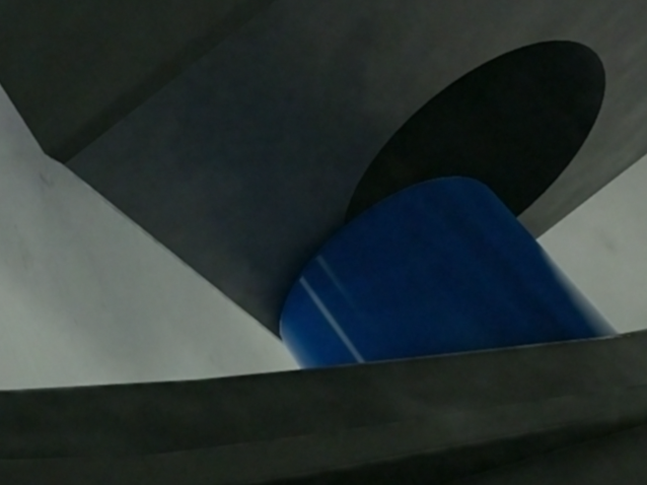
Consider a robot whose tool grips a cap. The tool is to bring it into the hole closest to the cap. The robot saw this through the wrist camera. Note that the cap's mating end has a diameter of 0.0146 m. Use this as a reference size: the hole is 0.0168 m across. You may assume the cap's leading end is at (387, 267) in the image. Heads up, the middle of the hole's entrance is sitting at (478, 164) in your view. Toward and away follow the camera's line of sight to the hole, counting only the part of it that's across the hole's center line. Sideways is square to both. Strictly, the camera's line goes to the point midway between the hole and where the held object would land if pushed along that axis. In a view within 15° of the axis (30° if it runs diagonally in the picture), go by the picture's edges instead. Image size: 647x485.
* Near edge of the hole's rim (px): (433, 96)
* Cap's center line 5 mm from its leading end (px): (438, 334)
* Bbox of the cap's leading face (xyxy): [275, 172, 493, 353]
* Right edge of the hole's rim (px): (603, 64)
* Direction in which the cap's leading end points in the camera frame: [-0.55, -0.71, 0.44]
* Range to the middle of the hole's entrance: 7.1 cm

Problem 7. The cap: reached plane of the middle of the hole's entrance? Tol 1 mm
Yes
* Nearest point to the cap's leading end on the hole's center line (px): (479, 166)
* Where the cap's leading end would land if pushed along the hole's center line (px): (386, 265)

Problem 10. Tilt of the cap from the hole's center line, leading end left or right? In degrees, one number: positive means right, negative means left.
0.2

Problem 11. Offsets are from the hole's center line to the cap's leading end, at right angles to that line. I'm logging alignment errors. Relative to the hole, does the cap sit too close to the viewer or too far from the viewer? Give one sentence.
It sits too far from the viewer.

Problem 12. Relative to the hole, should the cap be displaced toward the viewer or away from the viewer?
Toward the viewer

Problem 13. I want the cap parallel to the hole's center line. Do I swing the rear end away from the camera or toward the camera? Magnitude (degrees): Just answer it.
Away, 0.6°

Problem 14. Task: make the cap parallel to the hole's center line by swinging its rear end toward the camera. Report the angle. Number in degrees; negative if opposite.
-0.6

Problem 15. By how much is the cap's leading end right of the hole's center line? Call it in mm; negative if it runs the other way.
-7.2

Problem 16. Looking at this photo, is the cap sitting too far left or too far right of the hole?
It's sitting too far left.
